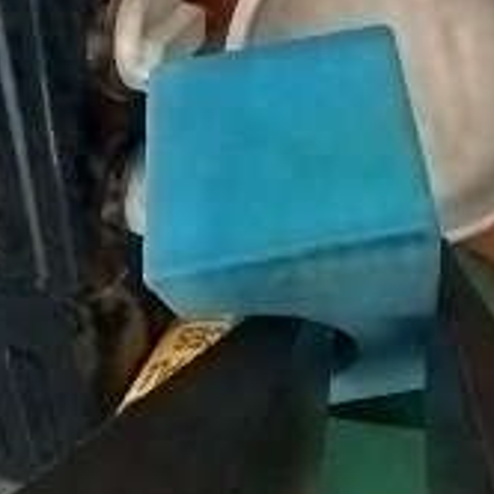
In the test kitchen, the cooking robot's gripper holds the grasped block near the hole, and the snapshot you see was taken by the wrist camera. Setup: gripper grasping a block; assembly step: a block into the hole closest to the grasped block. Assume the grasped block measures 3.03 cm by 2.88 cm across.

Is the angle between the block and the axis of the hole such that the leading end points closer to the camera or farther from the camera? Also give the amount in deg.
farther, 1°

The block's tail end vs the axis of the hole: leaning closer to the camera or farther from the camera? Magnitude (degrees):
closer, 1°

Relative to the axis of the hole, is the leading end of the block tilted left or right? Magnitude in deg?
0°

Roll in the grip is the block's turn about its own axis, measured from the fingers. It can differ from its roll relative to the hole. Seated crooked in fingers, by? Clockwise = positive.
-11°

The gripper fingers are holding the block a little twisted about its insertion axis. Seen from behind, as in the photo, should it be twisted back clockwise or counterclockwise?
Clockwise

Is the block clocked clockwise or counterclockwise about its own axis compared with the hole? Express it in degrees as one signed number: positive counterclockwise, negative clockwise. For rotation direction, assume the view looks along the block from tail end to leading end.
+17

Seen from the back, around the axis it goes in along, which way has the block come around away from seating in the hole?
Counterclockwise
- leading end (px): (345, 329)
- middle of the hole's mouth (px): (370, 357)
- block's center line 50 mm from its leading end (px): (298, 197)
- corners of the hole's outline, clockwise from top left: (317, 292), (443, 305), (430, 431), (292, 412)
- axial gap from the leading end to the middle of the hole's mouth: 21 mm
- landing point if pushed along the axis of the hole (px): (356, 361)
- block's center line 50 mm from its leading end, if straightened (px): (297, 190)
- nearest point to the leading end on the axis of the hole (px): (361, 324)
